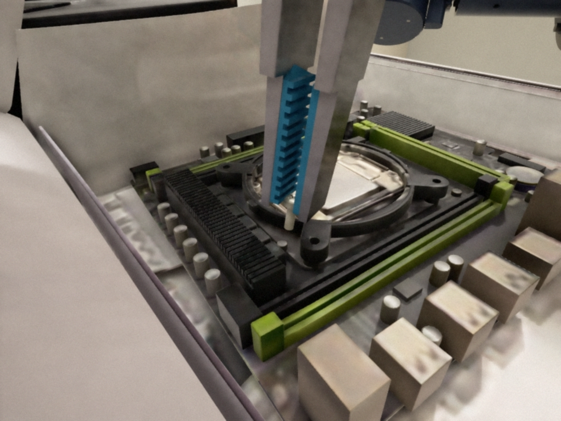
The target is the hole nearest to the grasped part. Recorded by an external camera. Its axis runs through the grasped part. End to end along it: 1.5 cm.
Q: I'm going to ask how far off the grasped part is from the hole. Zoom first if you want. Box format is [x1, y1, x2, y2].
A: [230, 160, 330, 260]
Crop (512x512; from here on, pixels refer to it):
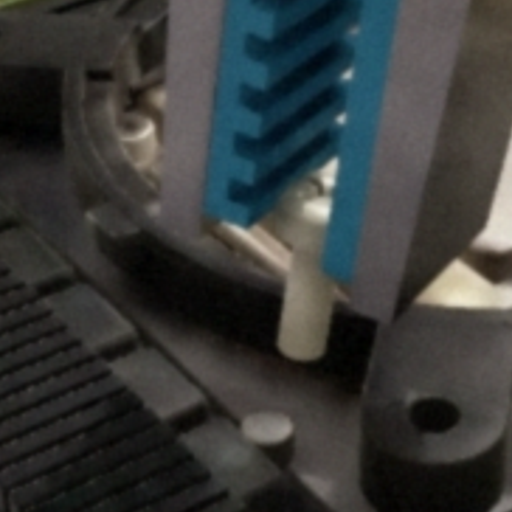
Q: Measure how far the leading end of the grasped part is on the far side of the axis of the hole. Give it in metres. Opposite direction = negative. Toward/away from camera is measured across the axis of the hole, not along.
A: 0.0056
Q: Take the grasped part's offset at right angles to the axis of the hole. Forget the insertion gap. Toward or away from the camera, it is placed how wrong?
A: Too far away from the camera
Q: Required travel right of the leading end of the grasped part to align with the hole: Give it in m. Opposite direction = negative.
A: 0.0107
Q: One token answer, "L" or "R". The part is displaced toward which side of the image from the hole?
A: L
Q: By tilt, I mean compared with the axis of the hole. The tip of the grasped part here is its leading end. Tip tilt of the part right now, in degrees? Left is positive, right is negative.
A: +9°
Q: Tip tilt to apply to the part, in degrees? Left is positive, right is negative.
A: -9°
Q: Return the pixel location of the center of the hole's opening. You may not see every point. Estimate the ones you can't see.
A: (433,413)
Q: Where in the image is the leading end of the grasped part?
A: (300,349)
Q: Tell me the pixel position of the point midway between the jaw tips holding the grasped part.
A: (326,216)
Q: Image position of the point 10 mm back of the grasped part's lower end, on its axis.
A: (317,248)
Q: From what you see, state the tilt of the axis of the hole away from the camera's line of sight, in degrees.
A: 50
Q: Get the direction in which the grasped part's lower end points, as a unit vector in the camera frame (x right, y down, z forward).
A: [-0.12, 0.83, 0.55]
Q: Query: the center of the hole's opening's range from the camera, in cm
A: 14.5 cm
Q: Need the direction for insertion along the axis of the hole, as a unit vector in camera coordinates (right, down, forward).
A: [0.03, 0.82, 0.58]
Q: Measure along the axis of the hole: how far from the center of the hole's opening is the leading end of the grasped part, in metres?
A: 0.0019 m
